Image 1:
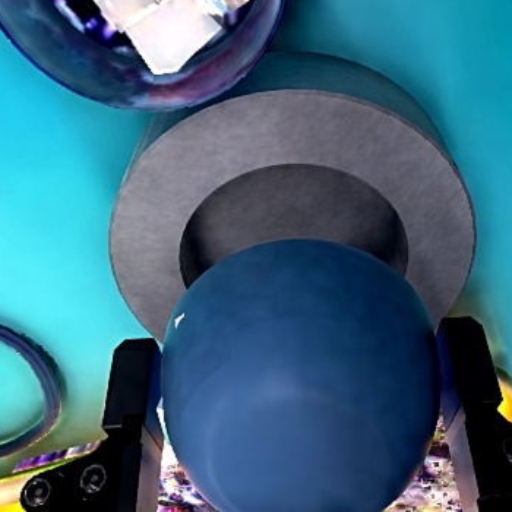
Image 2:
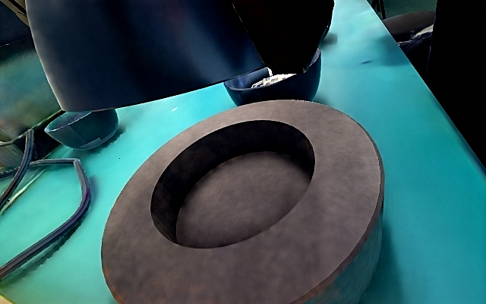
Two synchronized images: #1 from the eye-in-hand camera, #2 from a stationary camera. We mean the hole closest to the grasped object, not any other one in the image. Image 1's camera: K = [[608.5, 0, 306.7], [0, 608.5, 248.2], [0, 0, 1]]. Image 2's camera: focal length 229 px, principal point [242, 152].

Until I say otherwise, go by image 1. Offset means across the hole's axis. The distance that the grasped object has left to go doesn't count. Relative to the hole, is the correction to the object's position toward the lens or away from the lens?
Away from the lens

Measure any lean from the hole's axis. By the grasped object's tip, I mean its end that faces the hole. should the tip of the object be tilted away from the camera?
no

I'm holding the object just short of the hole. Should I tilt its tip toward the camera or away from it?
Toward the camera.

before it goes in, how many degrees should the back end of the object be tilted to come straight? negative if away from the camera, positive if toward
-11°
